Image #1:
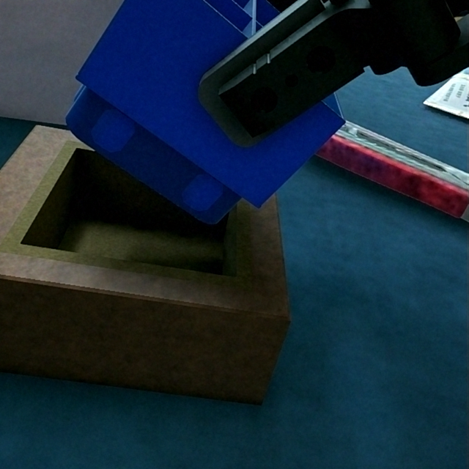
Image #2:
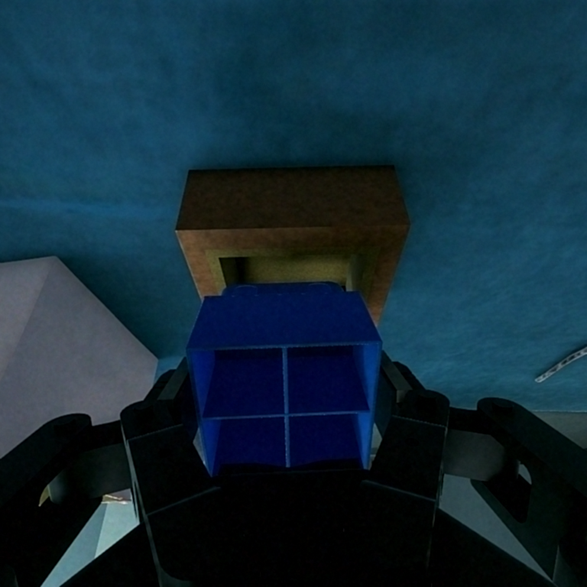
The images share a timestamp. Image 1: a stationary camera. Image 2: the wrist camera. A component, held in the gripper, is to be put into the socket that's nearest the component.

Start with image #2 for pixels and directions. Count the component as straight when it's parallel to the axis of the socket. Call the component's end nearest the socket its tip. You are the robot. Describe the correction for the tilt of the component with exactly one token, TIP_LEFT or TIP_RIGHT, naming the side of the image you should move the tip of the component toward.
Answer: TIP_RIGHT
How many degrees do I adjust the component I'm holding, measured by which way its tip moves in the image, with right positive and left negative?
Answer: 1.6°
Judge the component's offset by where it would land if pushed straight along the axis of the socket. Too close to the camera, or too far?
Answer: Too close.
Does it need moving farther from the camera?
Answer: Yes.
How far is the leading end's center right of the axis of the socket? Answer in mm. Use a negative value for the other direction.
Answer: -5
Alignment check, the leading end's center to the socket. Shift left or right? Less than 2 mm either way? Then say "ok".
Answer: right
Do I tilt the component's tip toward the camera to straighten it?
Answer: Yes.
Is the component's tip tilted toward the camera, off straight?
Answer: No.
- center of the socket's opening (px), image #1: (146, 204)
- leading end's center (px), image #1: (157, 141)
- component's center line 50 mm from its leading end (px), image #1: (249, 25)
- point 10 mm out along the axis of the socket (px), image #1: (148, 180)
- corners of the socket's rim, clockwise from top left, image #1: (76, 147), (237, 175), (236, 277), (19, 243)
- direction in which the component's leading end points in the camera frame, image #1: [-0.63, 0.61, 0.48]
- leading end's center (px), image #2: (283, 336)
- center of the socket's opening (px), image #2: (294, 298)
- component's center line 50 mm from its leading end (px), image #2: (286, 410)
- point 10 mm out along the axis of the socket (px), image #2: (294, 314)
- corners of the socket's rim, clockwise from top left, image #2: (218, 257), (367, 253), (351, 329), (238, 331)
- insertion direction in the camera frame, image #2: [-0.02, -0.81, 0.58]
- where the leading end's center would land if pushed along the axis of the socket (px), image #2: (283, 297)
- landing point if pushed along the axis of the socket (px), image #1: (151, 197)
